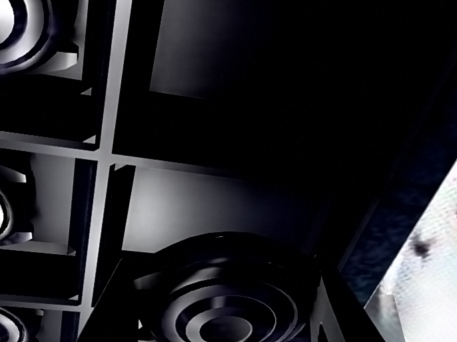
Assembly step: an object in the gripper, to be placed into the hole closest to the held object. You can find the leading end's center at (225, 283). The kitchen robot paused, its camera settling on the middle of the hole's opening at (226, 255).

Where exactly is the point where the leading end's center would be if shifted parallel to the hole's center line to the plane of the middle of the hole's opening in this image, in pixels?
(223, 214)

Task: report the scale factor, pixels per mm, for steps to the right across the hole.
3.6

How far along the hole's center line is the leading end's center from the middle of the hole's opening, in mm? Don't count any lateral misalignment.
21 mm

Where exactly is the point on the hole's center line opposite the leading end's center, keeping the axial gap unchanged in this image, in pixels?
(228, 324)

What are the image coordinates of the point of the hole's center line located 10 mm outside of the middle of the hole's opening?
(227, 286)

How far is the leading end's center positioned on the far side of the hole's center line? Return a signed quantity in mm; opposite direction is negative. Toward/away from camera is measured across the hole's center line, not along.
-18

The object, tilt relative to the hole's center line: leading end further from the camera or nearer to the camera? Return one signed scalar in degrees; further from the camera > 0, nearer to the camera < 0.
0

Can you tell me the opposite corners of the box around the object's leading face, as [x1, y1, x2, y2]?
[139, 227, 309, 329]

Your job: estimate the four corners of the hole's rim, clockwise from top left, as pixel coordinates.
(111, 163), (379, 198), (311, 323), (92, 306)

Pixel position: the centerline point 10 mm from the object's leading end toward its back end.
(226, 320)

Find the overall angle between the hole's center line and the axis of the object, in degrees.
0
